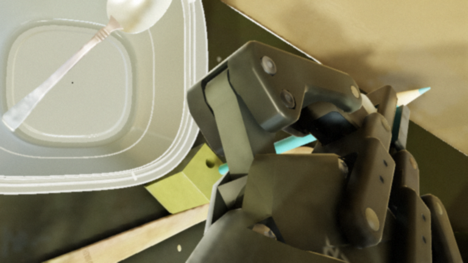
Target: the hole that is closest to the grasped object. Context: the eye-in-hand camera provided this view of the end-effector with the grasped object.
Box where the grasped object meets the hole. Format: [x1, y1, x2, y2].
[170, 130, 270, 230]
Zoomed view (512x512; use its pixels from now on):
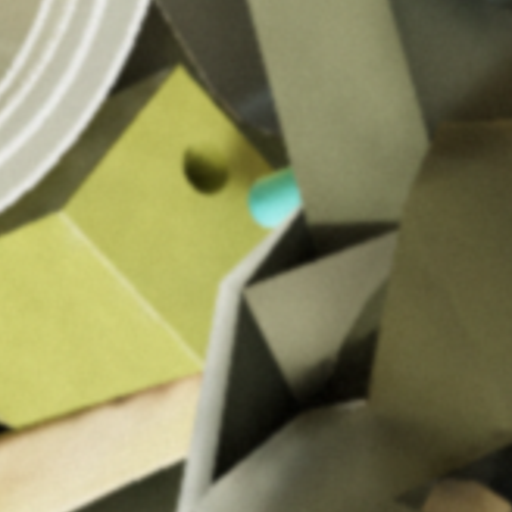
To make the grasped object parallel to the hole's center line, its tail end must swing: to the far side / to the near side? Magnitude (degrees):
far side, 1.4°
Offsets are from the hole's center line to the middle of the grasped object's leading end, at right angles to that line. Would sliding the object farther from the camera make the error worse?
Yes
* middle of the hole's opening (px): (205, 167)
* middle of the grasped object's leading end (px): (265, 204)
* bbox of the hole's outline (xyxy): [182, 140, 228, 195]
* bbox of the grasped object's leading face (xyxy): [244, 179, 286, 230]
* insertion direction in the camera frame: [-0.63, 0.31, 0.72]
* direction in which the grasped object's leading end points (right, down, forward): [-0.61, 0.30, 0.73]
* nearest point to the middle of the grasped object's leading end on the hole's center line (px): (221, 161)
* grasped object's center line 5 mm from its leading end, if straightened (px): (287, 196)
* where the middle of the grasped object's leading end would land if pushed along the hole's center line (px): (249, 210)
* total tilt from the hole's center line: 1.4°
